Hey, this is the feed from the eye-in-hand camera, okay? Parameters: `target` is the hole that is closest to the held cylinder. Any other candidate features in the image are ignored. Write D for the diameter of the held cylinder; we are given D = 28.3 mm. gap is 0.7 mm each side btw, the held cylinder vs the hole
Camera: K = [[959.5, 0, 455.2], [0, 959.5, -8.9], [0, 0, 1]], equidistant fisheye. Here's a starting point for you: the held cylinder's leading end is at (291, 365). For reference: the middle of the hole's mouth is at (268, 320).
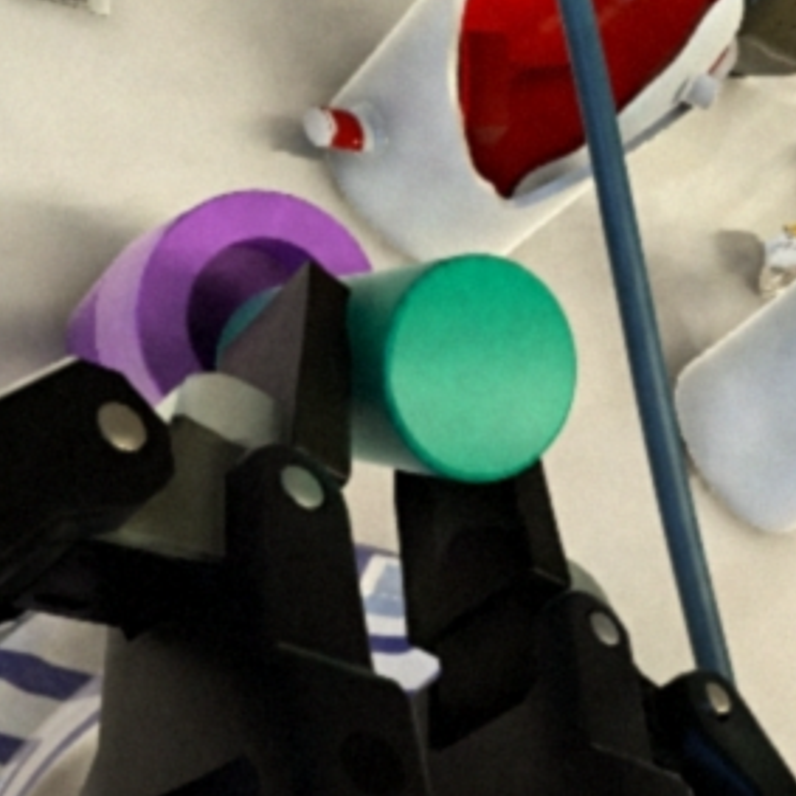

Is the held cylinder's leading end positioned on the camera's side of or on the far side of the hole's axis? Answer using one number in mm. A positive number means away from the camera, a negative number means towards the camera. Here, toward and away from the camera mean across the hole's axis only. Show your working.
Leading end at (291, 365), hole at (268, 320)
Gap along the axis ≈ 0.6 mm
Pushed straight in, it lands at (290, 365)
Its miss has a component of 17.4 px away from the camera
Scale that way ≈ 5.32 px/mm
Offset = 17.4 / 5.32 = 3.3 mm
Answer: 3.3

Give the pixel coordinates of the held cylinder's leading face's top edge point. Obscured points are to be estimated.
(284, 286)

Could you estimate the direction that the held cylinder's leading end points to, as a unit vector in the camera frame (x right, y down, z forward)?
[-0.53, 0.33, 0.78]

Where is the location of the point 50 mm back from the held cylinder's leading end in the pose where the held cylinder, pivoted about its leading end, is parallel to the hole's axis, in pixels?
(439, 358)
